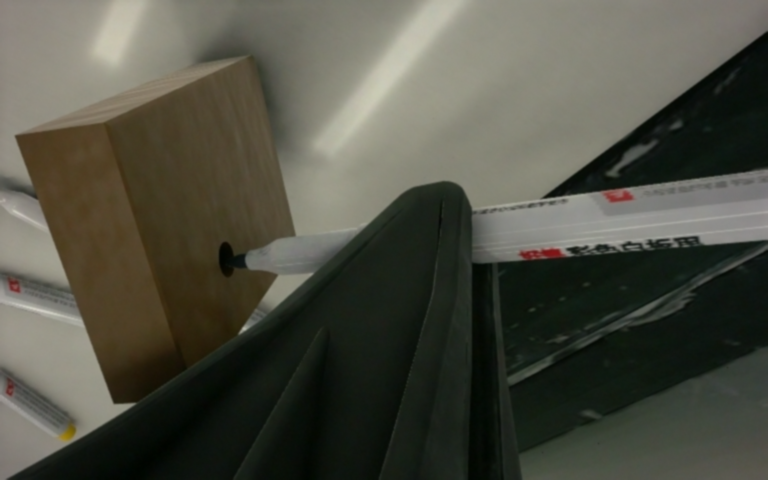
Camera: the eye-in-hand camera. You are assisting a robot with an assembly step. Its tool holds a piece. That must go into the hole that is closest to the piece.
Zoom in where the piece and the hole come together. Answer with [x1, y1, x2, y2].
[180, 150, 390, 360]
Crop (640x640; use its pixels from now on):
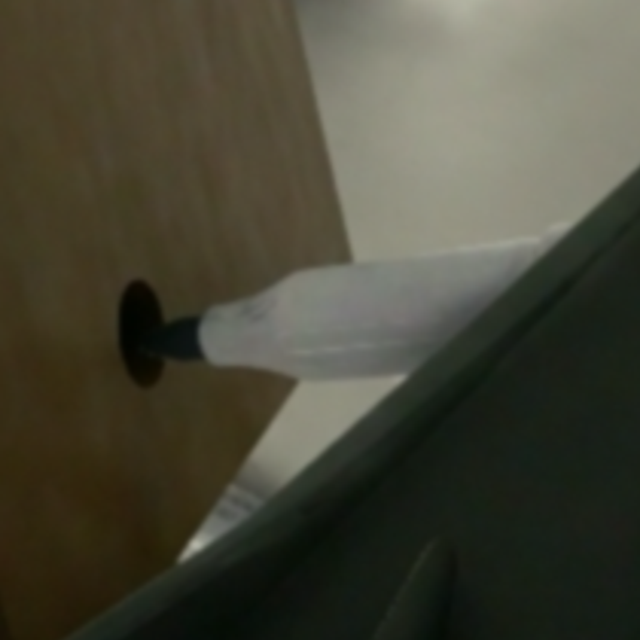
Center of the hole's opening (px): [142, 334]
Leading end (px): [141, 344]
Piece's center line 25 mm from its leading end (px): [428, 313]
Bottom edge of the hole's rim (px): [147, 389]
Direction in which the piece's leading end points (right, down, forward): [-0.89, 0.10, 0.45]
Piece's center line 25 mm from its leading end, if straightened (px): [465, 313]
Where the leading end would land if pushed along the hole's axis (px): [127, 345]
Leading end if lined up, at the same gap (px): [156, 332]
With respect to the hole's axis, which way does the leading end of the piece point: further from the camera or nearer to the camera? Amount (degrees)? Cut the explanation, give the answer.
Further, 14.3°
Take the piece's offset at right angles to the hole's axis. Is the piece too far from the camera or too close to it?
Too close to the camera, by 2.7 mm.
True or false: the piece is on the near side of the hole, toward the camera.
True
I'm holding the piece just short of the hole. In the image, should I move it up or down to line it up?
up
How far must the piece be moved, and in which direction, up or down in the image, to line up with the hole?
0.8 mm up
